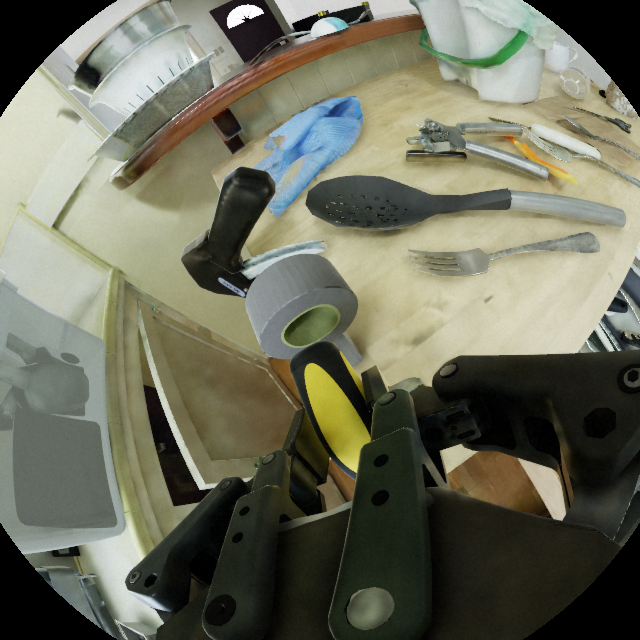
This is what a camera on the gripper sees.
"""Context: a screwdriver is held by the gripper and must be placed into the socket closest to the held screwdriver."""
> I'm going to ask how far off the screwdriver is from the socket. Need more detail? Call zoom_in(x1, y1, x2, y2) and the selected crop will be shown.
zoom_in(130, 280, 380, 530)
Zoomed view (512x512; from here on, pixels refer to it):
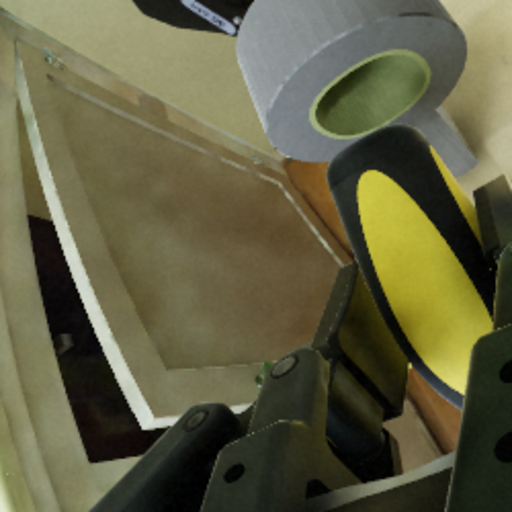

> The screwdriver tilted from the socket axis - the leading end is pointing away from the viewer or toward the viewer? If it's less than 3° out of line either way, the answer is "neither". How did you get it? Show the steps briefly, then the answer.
If it were straight, the screwdriver would be seen about 63° from end-on
It's seen about 78° from end-on
Its tail end leans 78 - 63 = 15° away from the viewer, so its leading end points toward the viewer
Answer: Toward

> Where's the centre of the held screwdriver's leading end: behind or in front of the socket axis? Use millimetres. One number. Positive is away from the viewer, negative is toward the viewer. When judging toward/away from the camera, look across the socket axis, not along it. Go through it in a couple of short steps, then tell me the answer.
Leading end at [365, 139], socket at [372, 97]
Gap along the axis ≈ 12.3 mm
Pushed straight in, it lands at [343, 97]
Its miss has a component of 13.9 px toward the viewer
Scale that way ≈ 2.23 px/mm
Offset = 13.9 / 2.23 = 6.2 mm
Answer: -6.2
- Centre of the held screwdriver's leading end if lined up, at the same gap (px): [394, 137]
